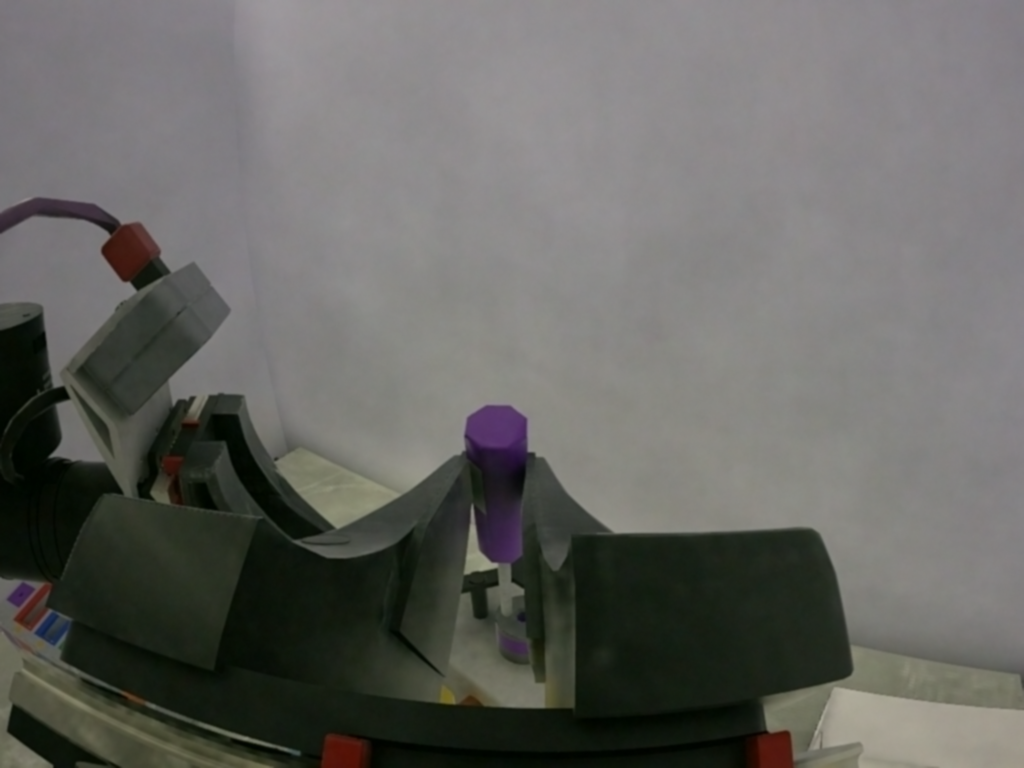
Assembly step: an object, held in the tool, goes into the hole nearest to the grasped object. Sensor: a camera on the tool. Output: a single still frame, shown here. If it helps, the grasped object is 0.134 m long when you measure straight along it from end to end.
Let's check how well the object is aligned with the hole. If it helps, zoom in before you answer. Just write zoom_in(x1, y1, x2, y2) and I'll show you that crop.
zoom_in(440, 560, 540, 660)
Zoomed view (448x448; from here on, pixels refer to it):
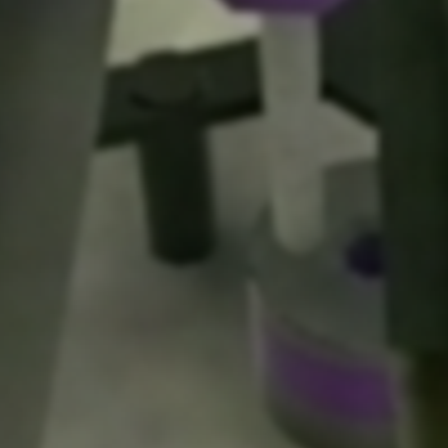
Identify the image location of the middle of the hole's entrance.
(376, 248)
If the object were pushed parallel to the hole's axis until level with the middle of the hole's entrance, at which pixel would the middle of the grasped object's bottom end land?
(301, 256)
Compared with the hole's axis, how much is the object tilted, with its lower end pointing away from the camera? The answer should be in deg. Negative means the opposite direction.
18
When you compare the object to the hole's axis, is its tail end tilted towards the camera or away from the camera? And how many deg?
Towards, 18°
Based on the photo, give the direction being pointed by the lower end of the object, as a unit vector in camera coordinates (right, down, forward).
[0.01, 0.75, 0.67]
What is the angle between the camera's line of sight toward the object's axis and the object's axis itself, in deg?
22°
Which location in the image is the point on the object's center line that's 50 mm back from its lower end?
(288, 39)
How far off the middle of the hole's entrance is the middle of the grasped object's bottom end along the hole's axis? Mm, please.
2.2 mm
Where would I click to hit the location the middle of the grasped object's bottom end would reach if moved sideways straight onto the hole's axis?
(376, 235)
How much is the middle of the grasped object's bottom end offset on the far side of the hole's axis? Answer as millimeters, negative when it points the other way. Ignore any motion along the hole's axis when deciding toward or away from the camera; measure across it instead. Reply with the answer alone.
-0.8
